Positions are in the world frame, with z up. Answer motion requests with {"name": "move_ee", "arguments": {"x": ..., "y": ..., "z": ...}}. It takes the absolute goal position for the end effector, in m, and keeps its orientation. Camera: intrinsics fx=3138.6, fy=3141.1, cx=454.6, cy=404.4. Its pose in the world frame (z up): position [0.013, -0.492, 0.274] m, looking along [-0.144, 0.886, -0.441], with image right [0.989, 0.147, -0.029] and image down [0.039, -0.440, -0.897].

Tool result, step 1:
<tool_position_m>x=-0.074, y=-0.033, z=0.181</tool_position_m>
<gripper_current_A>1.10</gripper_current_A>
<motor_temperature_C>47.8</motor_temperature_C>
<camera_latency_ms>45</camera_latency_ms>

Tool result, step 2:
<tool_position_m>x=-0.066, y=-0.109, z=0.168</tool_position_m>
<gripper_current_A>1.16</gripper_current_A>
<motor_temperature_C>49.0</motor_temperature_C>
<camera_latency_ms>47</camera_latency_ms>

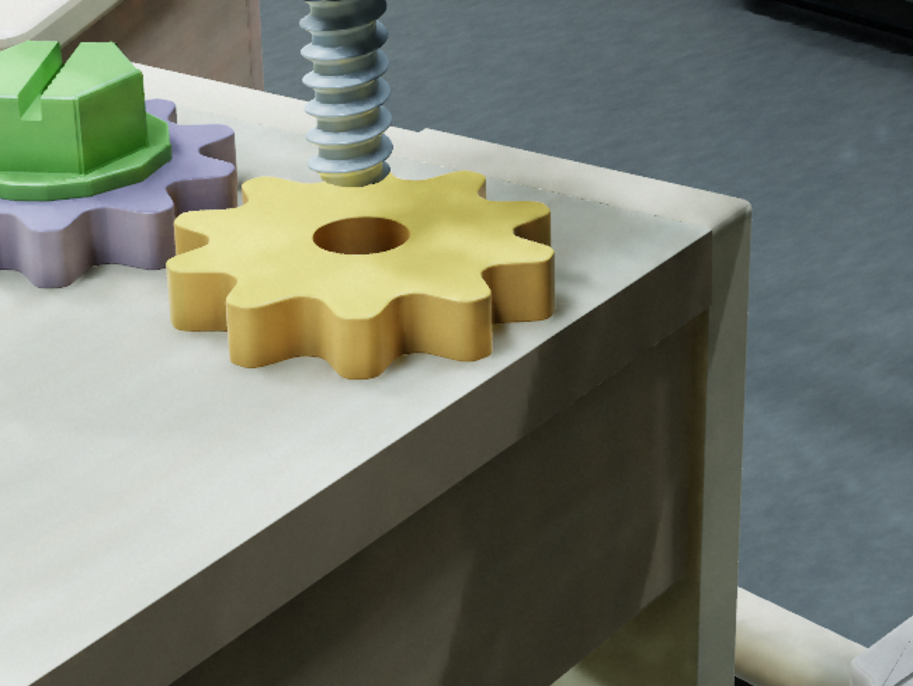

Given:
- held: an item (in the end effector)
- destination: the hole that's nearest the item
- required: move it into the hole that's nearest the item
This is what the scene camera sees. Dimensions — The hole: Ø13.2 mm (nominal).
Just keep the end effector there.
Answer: {"name": "move_ee", "arguments": {"x": -0.066, "y": -0.109, "z": 0.168}}
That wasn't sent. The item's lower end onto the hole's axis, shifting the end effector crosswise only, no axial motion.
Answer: {"name": "move_ee", "arguments": {"x": -0.065, "y": -0.107, "z": 0.168}}
